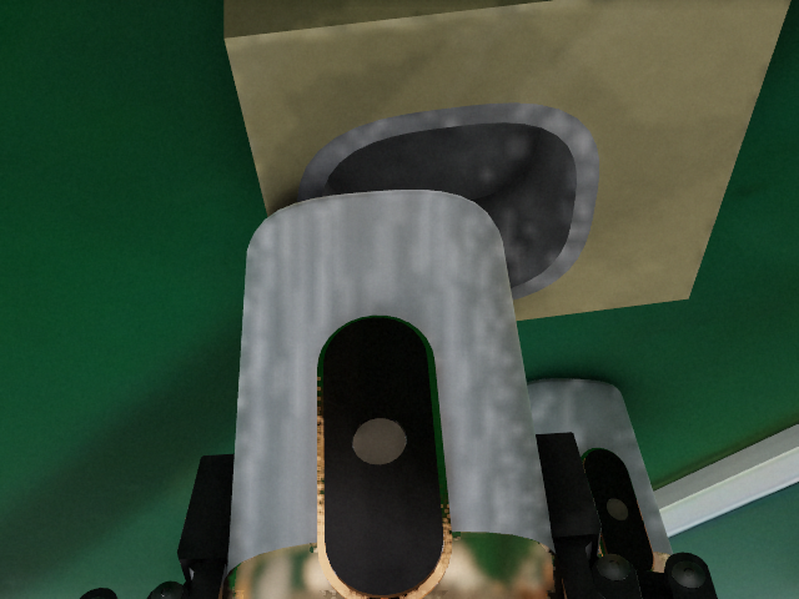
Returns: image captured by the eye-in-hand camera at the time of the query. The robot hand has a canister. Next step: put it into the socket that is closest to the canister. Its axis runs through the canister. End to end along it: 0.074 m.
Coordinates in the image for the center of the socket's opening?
(449, 223)

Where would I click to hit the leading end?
(377, 273)

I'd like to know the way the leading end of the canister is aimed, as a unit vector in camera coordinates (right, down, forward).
[-0.06, -0.79, 0.61]

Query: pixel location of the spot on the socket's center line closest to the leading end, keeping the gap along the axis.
(454, 246)

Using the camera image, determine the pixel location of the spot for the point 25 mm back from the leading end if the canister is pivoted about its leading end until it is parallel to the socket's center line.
(392, 380)

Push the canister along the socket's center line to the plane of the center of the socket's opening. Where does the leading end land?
(374, 250)

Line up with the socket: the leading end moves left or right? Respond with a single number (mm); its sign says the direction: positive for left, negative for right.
-16

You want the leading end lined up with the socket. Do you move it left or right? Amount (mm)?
16 mm right

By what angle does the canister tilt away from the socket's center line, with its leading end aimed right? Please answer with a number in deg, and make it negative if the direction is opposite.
3.6

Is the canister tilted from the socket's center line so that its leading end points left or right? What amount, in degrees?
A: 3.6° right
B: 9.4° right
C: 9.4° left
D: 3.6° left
A

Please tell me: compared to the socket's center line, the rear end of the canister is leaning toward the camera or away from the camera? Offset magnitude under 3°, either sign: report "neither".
neither

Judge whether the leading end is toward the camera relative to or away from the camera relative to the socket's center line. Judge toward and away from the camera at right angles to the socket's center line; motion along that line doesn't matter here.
Away

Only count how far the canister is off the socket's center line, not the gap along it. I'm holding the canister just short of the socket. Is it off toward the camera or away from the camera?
It's off away from the camera.

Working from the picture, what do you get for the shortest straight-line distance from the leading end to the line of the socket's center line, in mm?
16
